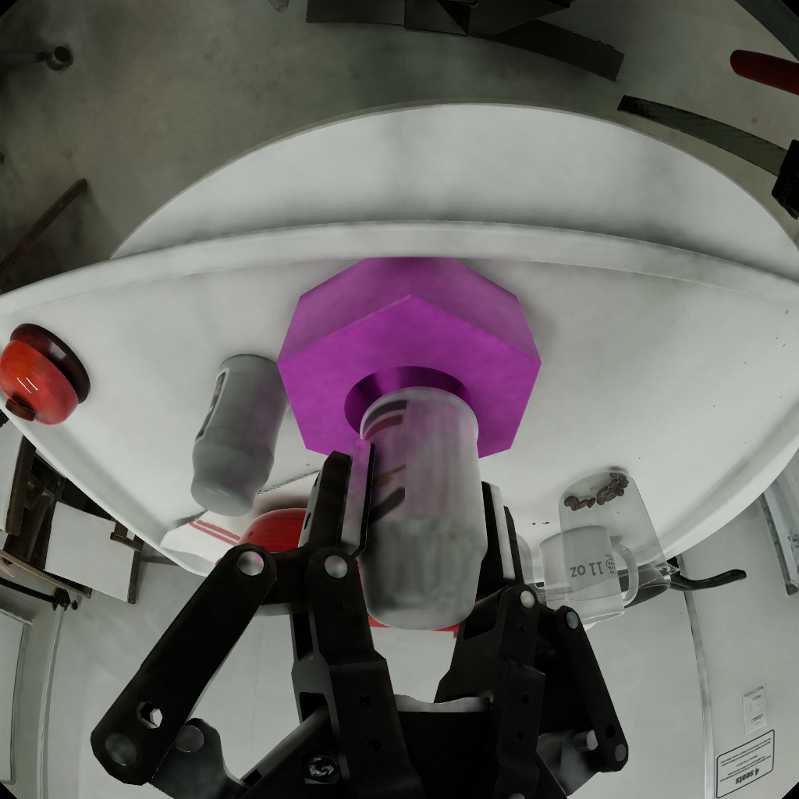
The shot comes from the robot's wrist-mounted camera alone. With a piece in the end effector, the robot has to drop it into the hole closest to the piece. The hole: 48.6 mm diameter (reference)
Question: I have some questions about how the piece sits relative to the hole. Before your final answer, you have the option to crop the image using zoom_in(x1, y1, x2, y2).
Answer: zoom_in(200, 270, 600, 670)
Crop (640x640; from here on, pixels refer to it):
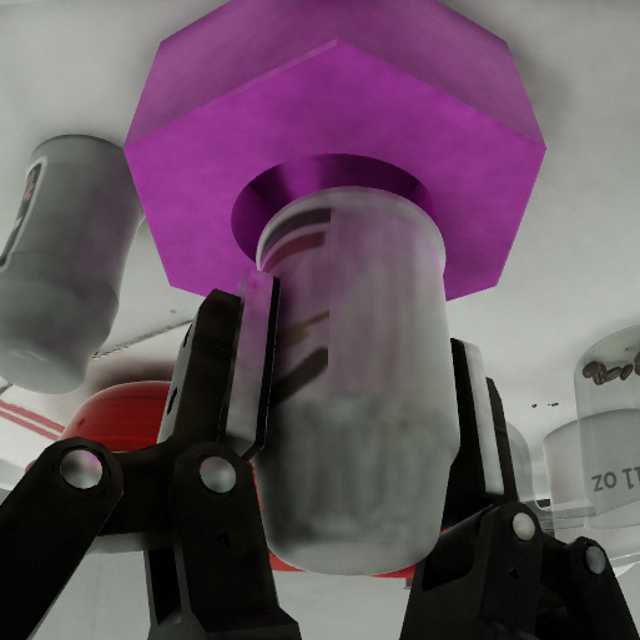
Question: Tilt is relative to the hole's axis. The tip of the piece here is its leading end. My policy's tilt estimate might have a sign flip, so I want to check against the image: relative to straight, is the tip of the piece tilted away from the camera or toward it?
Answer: The tip is tilted away from the camera.
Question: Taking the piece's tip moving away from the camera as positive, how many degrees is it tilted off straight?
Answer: 9°
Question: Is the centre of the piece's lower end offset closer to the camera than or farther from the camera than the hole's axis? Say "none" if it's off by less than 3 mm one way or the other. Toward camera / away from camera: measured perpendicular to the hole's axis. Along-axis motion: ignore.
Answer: farther
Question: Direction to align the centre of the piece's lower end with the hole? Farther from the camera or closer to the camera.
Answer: closer
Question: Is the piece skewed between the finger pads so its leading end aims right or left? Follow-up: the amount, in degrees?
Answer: 0 degrees
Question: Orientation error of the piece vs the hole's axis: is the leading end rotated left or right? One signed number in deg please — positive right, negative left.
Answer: 1
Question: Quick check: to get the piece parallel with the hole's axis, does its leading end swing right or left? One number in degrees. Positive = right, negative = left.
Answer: -1
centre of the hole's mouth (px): (334, 228)
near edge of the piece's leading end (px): (350, 183)
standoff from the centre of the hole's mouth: 5.3 mm
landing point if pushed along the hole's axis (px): (350, 239)
